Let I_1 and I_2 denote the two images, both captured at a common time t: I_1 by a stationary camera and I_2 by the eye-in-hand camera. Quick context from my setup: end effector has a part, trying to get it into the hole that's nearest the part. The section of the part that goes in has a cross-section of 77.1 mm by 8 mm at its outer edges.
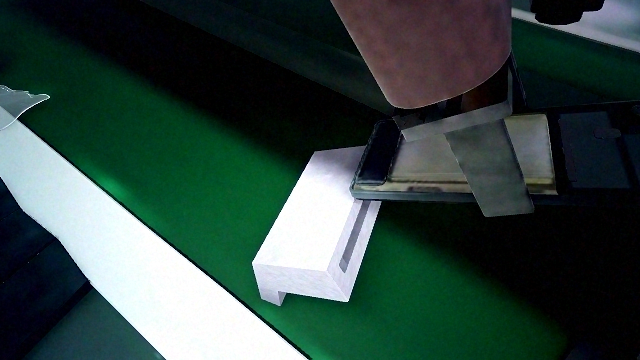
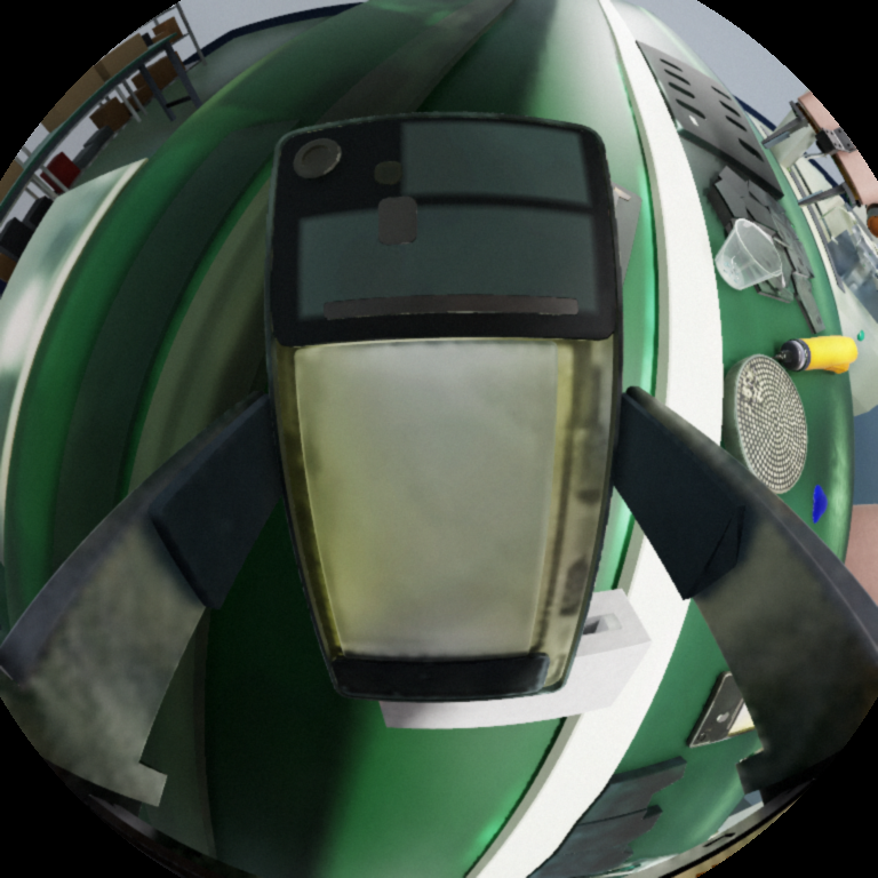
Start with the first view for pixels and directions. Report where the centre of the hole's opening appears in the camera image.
[362, 214]
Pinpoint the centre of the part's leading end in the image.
[364, 156]
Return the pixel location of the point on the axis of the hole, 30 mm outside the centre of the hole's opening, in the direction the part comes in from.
[403, 214]
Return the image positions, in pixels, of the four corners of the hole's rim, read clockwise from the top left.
[374, 172], [378, 180], [347, 265], [342, 257]
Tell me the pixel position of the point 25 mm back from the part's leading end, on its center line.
[399, 155]
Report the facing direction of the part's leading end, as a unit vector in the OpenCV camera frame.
[-0.88, -0.01, 0.47]
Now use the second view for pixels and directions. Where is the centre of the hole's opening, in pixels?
[520, 634]
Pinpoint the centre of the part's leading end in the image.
[451, 694]
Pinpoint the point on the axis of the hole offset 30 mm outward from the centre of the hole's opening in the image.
[531, 583]
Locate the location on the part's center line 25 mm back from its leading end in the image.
[450, 648]
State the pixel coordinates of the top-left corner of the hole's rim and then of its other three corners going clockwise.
[424, 630], [602, 615], [609, 630], [423, 647]
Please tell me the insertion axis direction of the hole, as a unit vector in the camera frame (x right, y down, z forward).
[0.00, 0.94, 0.34]
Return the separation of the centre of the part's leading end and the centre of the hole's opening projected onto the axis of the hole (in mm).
3.6
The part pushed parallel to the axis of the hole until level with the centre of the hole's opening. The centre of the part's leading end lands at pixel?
[451, 699]
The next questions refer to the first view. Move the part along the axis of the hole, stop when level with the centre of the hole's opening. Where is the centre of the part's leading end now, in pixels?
[359, 157]
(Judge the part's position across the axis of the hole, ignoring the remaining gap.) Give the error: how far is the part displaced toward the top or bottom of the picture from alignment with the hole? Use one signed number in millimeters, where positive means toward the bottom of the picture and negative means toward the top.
-40.8 mm
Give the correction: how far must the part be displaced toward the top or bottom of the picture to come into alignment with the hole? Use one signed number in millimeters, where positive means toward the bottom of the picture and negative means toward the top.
+40.8 mm
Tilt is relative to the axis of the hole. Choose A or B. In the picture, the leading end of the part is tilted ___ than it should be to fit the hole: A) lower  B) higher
B
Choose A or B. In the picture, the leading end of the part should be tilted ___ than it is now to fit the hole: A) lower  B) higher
A
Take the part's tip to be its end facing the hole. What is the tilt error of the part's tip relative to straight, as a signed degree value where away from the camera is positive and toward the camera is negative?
-5°
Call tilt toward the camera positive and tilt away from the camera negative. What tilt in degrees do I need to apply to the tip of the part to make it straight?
-5°
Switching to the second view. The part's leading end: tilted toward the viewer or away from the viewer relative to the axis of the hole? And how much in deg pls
5 degrees toward
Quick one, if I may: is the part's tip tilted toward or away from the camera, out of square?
Toward
